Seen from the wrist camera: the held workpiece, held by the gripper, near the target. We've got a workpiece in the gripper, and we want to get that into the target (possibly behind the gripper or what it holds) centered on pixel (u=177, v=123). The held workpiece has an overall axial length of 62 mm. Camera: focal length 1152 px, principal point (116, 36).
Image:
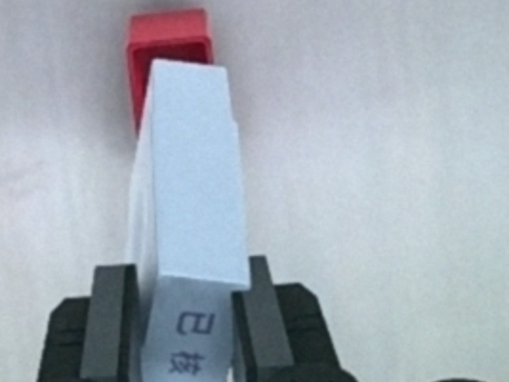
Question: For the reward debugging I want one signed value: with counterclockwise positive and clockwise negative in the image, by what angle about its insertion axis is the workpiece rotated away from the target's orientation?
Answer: -15°

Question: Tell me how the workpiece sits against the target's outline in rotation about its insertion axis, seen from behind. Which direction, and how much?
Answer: Clockwise, 15 degrees
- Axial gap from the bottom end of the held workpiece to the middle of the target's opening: 5.2 mm
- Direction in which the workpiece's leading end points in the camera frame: [0.02, -0.50, 0.87]
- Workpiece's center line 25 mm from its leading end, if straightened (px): (177, 184)

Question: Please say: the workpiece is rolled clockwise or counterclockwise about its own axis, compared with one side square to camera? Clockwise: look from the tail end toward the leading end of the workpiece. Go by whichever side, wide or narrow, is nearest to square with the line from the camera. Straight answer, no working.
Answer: Clockwise
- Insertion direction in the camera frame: [0.04, -0.29, 0.96]
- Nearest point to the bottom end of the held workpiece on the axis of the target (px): (177, 132)

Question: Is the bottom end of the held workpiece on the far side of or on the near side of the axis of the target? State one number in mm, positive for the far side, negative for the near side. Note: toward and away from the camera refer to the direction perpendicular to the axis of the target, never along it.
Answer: +0.2
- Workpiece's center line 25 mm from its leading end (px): (180, 210)
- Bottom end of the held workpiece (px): (176, 133)

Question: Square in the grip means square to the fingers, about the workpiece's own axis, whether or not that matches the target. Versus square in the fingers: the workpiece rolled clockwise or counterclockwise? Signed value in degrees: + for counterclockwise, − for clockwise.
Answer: -13
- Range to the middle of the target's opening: 24.3 cm
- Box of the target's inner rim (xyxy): [130, 40, 222, 203]

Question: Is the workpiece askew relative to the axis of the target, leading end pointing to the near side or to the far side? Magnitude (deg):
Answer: 13° to the near side
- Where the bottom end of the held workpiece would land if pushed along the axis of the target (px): (175, 124)

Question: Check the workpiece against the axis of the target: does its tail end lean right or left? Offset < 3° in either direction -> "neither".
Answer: neither
